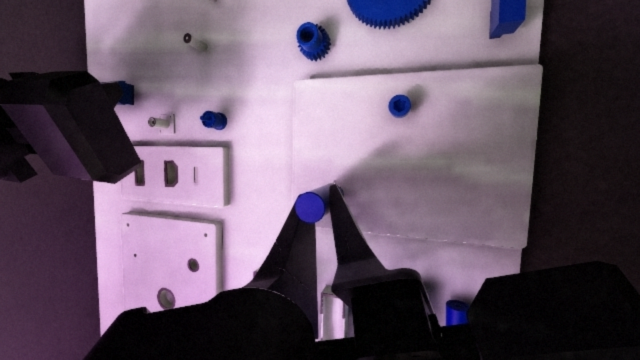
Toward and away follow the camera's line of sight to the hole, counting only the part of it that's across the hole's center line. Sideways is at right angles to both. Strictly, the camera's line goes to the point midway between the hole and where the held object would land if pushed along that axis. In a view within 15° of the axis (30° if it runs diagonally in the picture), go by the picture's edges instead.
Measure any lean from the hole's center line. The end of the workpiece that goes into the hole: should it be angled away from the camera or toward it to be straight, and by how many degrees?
Toward the camera, 2°
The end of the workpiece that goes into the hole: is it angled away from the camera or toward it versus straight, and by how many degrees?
Away from the camera, 2°
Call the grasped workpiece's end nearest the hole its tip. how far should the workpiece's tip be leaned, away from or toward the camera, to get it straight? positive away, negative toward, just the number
-2°
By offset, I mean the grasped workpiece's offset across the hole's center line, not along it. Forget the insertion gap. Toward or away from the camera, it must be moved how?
Away from the camera
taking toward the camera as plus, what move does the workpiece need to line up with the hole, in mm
-2.3 mm
